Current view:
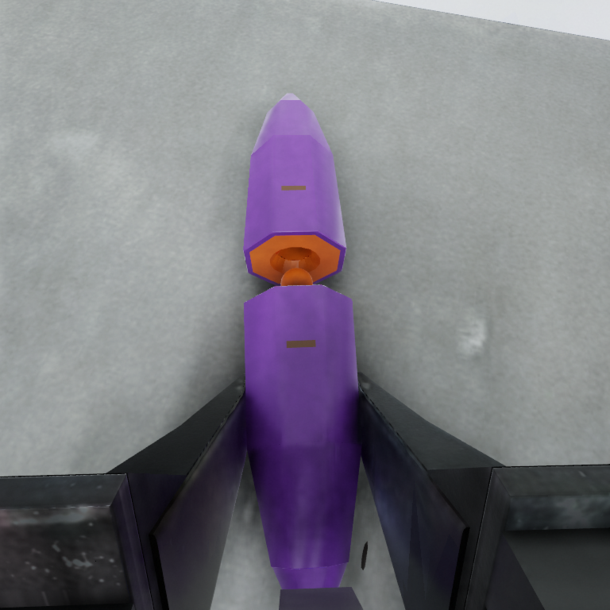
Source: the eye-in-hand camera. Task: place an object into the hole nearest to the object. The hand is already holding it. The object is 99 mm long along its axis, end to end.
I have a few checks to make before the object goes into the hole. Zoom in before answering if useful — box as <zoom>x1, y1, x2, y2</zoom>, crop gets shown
<zoom>190, 220, 370, 400</zoom>
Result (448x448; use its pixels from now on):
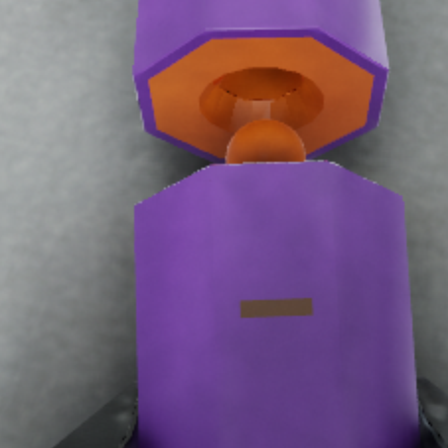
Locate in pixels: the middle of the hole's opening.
(261, 102)
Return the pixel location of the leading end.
(264, 124)
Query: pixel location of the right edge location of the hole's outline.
(322, 100)
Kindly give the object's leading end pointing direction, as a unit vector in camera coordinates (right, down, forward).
[-0.05, -0.90, 0.43]
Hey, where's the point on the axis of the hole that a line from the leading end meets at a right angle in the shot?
(262, 117)
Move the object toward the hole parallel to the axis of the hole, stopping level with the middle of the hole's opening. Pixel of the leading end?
(264, 109)
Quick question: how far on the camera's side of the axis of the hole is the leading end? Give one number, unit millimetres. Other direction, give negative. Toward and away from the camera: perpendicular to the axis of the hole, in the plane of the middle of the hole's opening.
-1.9
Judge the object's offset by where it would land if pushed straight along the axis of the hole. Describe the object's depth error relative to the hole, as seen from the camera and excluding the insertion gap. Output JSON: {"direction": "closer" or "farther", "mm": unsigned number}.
{"direction": "farther", "mm": 1.9}
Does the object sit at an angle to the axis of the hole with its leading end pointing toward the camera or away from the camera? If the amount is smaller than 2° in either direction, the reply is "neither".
neither
